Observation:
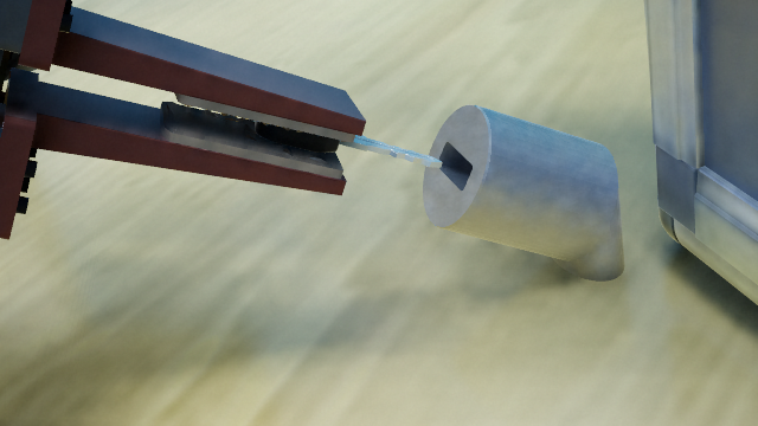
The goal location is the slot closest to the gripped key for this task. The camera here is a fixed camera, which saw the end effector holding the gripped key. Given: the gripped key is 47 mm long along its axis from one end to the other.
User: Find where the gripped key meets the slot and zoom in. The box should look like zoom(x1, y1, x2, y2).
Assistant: zoom(280, 50, 540, 310)
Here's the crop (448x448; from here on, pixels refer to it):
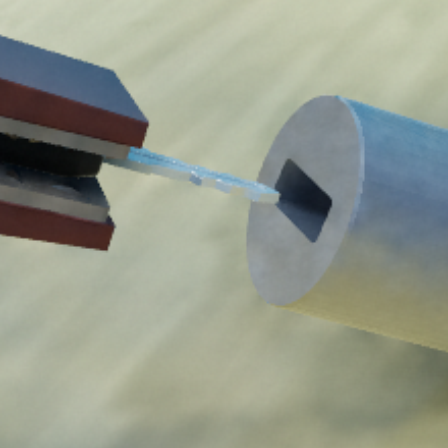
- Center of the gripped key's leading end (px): (278, 197)
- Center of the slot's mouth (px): (300, 199)
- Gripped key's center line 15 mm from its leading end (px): (171, 168)
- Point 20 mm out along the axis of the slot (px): (174, 163)
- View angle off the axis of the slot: 62.3 degrees
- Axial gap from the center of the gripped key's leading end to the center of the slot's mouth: 8.7 mm
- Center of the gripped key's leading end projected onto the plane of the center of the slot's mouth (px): (333, 213)
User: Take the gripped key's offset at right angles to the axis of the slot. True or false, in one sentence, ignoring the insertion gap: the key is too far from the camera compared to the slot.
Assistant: False, it is not too far from the camera.
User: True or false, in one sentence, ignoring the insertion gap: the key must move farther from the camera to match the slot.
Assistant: True, it must move farther from the camera.
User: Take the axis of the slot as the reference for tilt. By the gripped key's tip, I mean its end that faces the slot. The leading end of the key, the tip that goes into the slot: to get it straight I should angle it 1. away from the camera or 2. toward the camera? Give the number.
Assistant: 1
